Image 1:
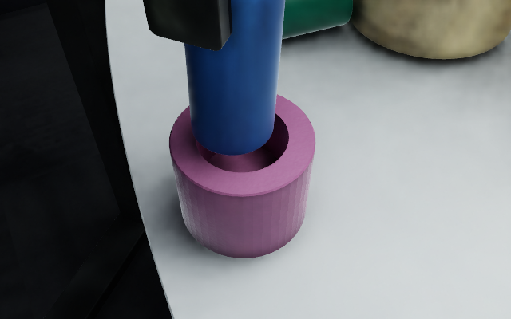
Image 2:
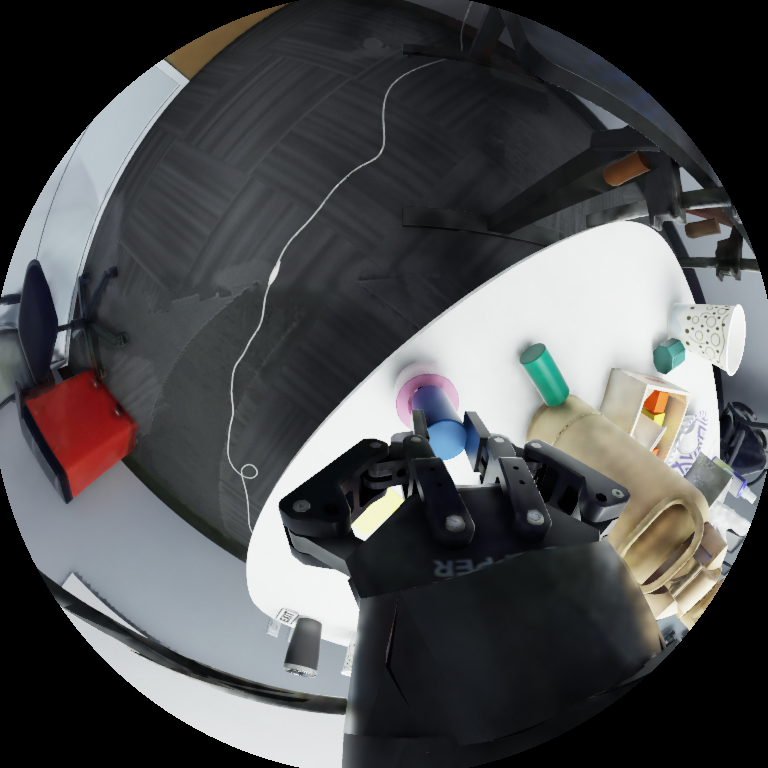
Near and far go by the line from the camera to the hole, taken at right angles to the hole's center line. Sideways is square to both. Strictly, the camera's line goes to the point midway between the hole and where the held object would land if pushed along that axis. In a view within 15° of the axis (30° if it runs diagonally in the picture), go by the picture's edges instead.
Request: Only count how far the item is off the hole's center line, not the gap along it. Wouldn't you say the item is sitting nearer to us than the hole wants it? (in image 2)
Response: Yes
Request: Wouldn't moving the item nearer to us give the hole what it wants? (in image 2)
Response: No
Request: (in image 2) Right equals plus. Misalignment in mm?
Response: 2 mm
